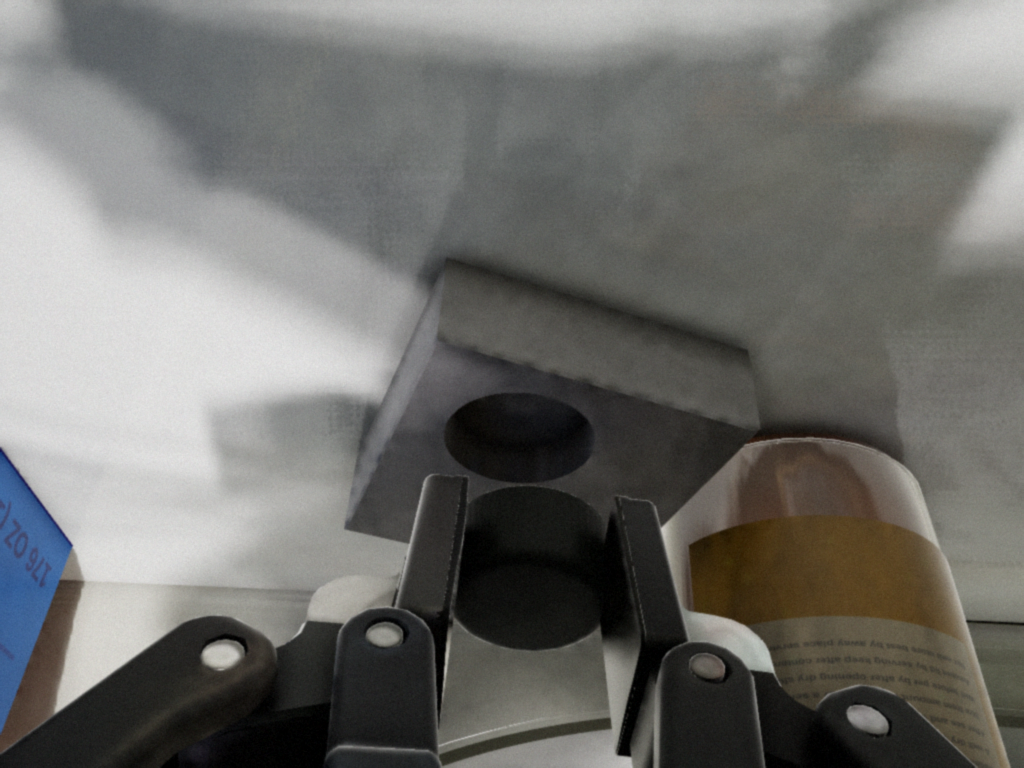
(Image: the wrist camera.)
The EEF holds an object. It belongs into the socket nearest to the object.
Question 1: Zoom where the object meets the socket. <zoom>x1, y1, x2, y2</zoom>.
<zoom>350, 320, 710, 680</zoom>
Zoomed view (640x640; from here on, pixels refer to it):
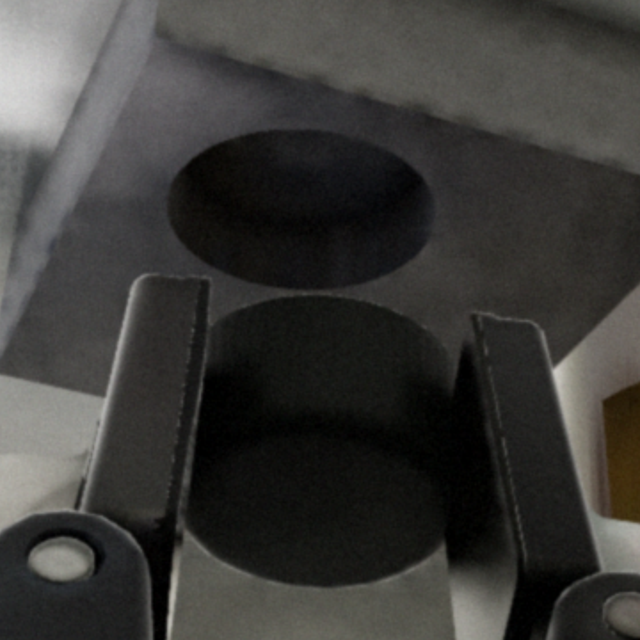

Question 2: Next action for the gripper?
Tilt the object's rear end 9.1° farther from the camera, pivoting on its leading end. Move the object 3 mm left. Then push it straight in.
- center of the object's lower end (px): (320, 388)
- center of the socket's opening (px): (301, 214)
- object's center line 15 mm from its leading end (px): (314, 512)
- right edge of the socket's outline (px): (436, 220)
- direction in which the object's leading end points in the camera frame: [0.05, -0.66, 0.75]
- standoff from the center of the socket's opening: 22 mm
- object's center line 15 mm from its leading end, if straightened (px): (315, 525)
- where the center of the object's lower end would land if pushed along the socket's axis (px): (326, 213)
